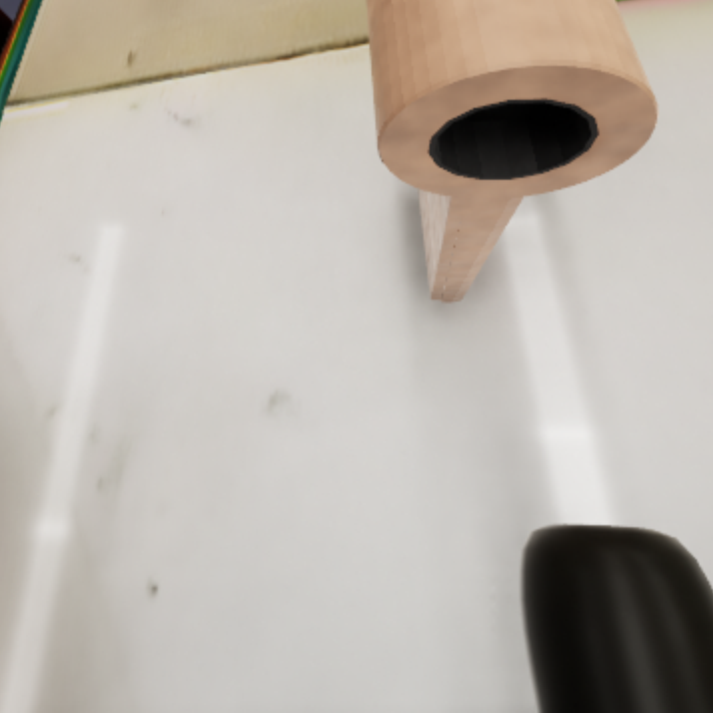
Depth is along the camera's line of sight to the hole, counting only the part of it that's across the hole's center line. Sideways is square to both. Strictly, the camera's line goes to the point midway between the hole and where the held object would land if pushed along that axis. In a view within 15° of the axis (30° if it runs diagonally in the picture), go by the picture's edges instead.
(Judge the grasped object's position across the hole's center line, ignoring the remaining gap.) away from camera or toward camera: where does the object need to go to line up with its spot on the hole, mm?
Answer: away from camera, 6.7 mm
